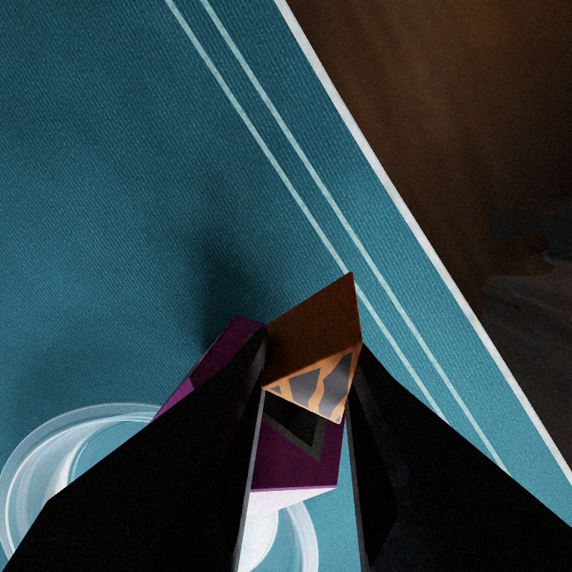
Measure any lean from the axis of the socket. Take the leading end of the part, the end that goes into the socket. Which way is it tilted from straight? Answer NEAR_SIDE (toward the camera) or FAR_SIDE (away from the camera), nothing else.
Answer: NEAR_SIDE
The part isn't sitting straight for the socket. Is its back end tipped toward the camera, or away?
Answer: Away
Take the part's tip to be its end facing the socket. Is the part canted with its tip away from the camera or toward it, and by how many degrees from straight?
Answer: Tip toward the camera, 2°
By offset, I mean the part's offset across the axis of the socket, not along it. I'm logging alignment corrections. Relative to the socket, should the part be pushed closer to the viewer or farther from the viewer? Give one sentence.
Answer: It should be pushed farther from the viewer.
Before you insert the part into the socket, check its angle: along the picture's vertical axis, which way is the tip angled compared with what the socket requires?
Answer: Up
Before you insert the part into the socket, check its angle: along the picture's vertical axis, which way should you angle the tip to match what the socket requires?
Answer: Down
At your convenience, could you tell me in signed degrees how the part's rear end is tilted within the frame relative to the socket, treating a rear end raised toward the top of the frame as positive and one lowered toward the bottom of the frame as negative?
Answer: -10°
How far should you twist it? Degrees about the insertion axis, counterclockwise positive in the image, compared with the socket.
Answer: -20
